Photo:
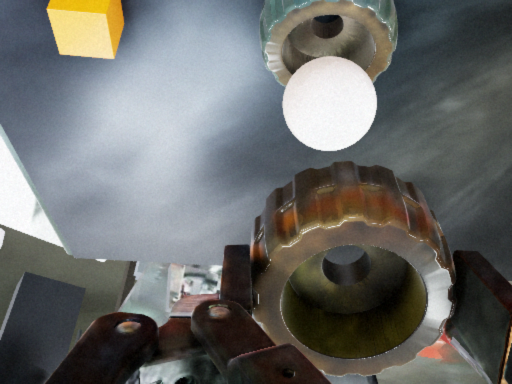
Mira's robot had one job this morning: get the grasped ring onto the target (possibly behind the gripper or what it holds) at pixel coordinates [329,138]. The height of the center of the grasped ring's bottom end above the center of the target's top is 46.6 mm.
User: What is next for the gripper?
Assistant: Tilt the grasped ring's tail end 5 degrees to the left and 27 degrees further from the camera, pivoting on its leading end. Move the grasped ring 5.0 mm to the left. Then push it straight on.
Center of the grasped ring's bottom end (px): [342, 244]
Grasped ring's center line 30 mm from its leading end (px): [352, 301]
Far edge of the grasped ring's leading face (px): [345, 316]
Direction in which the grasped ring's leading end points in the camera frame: [0.05, -0.46, 0.89]
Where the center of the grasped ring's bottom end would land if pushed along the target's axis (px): [342, 138]
